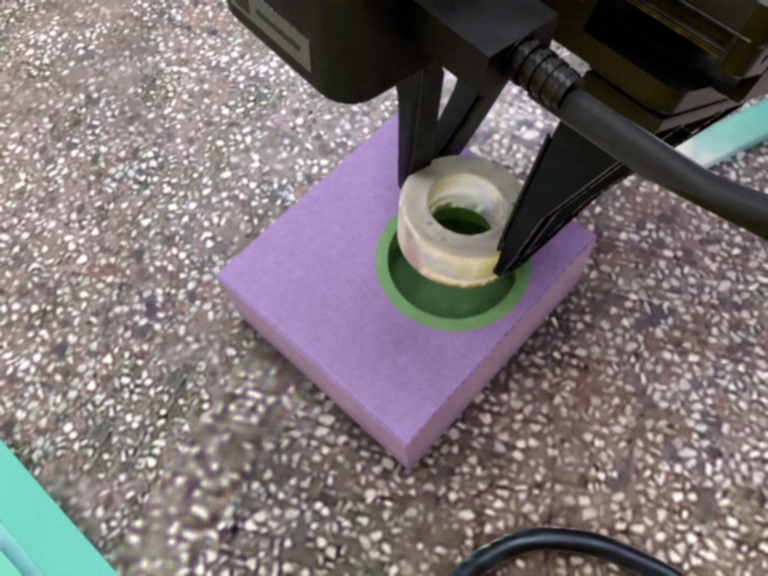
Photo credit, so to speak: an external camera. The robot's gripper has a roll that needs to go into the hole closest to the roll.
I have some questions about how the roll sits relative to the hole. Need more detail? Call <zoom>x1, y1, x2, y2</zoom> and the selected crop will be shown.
<zoom>350, 130, 590, 370</zoom>
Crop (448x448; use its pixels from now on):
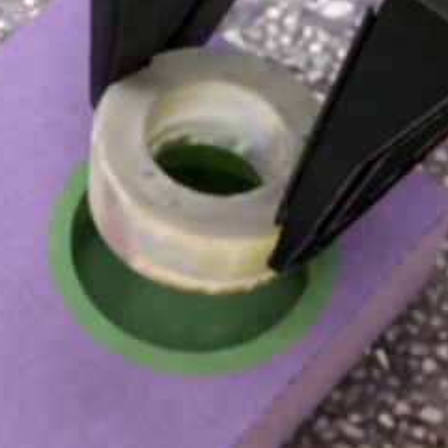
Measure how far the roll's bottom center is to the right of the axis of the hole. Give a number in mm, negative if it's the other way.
2
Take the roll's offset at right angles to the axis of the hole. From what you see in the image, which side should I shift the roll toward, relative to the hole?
The left
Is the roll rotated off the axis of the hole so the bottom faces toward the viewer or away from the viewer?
toward
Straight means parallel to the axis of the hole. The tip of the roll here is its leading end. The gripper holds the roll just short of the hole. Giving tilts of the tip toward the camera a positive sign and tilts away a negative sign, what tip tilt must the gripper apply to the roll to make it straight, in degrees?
-6°
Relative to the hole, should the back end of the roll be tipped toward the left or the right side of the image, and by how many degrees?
Toward the left side, 5 degrees
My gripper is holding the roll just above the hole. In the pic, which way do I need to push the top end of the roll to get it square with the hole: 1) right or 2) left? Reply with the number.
2
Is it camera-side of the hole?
No.
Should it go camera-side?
Yes.
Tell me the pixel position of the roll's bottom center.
[203, 198]
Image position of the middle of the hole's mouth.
[191, 239]
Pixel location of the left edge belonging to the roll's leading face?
[87, 187]
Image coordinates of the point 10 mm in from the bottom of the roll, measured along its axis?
[210, 164]
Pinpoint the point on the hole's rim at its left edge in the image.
[68, 234]
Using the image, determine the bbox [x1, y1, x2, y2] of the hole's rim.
[70, 136, 314, 351]
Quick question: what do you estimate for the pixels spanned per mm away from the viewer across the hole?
4.8
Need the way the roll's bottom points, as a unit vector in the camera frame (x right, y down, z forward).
[-0.03, 0.52, 0.85]
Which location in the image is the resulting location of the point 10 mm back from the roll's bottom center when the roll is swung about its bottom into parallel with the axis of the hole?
[204, 169]
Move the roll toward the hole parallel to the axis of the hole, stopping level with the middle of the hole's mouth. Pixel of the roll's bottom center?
[202, 206]
